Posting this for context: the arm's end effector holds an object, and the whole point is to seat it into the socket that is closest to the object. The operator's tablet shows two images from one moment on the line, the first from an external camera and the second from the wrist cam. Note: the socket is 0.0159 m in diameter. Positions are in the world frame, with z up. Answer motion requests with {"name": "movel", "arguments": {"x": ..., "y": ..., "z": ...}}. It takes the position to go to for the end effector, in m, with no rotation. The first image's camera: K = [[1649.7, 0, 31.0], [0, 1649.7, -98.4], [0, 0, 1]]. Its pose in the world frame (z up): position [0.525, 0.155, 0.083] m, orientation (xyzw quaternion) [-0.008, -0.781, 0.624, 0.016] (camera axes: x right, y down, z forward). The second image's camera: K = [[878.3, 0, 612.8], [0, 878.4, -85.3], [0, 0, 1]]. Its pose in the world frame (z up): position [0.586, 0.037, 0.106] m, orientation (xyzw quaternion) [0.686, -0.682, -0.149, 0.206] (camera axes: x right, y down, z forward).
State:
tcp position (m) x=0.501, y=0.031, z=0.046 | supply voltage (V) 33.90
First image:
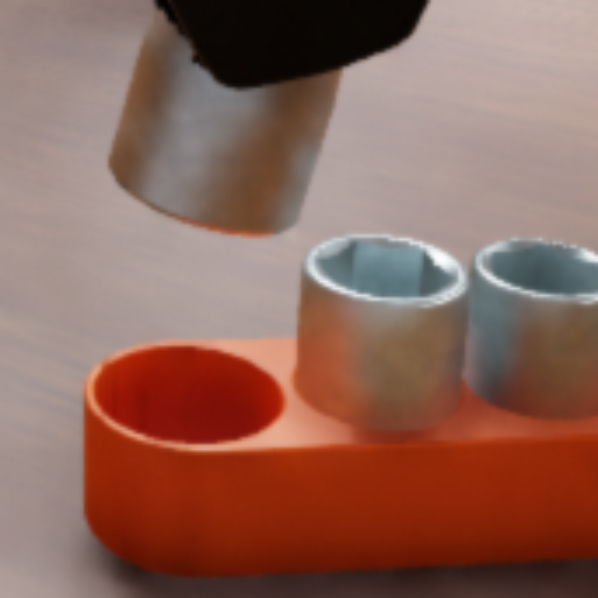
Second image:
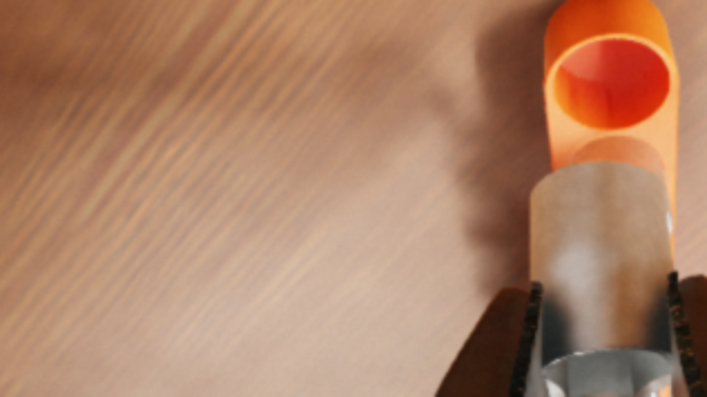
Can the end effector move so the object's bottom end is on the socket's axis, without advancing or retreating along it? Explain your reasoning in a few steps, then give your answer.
Now at x=0.501, y=0.031, z=0.046
Move by x=0.000, y=-0.003, z=0.000
x: 0.501 + 0.000 = 0.501
y: 0.031 - 0.003 = 0.028
z: 0.046 + 0.000 = 0.046
Final answer: {"name": "movel", "arguments": {"x": 0.501, "y": 0.028, "z": 0.046}}
